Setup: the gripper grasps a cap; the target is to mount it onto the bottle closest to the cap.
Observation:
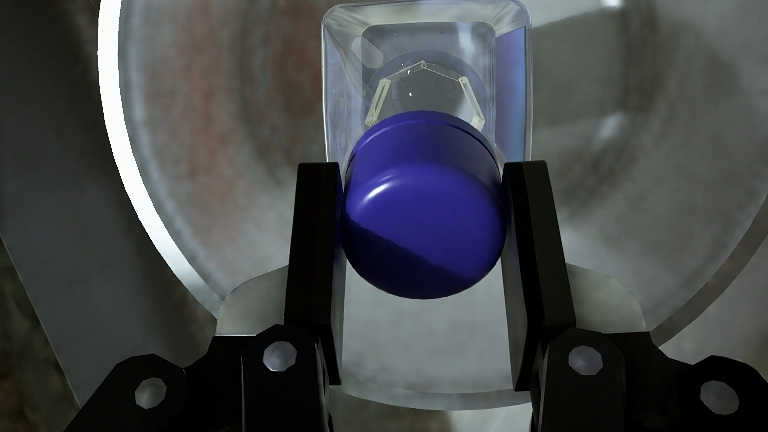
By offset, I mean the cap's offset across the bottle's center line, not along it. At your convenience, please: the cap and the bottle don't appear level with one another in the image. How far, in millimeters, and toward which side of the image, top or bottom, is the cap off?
Toward the bottom, 10.9 mm

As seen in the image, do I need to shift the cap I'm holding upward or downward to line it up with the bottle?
upward

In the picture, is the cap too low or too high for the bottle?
It's too low in the picture.

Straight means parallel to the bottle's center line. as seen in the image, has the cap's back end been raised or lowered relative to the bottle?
it's been lowered.

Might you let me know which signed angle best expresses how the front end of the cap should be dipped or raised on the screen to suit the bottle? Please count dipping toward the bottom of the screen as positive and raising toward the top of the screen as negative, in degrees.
+23°

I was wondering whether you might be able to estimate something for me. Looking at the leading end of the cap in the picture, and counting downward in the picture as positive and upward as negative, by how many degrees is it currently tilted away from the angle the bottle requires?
-23°
